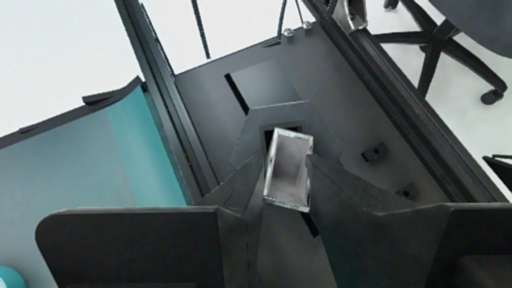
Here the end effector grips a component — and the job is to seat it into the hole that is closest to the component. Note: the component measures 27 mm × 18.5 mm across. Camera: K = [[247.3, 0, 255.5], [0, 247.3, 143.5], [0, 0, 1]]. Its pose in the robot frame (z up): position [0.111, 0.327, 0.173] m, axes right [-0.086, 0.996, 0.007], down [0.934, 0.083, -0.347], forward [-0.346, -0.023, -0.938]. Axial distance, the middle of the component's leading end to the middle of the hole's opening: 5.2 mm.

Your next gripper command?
Twist the component 22° anticlockwise, as seen from its back end. Then slide it straight in.
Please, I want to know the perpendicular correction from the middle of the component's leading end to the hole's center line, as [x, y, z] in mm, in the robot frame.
[-0.2, 0.0, 0.1]
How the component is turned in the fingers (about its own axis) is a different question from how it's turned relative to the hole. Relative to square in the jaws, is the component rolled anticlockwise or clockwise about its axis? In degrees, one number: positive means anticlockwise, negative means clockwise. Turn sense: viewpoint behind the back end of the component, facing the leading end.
-15
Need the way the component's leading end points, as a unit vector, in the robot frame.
[-0.49, -0.01, -0.87]
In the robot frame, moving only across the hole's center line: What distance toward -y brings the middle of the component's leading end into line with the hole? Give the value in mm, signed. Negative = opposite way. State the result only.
0.0
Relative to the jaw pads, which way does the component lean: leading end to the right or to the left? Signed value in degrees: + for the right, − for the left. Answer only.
1
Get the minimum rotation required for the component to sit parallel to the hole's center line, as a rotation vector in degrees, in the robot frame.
[0, 0, 0]
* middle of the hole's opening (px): (285, 155)
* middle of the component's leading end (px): (286, 157)
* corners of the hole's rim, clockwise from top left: (263, 130), (301, 125), (307, 178), (270, 183)
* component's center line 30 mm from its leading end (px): (293, 174)
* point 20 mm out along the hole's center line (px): (289, 164)
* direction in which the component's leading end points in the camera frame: [0.03, -0.15, 0.99]
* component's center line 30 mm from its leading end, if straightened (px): (293, 175)
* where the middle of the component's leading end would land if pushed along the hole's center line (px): (285, 155)
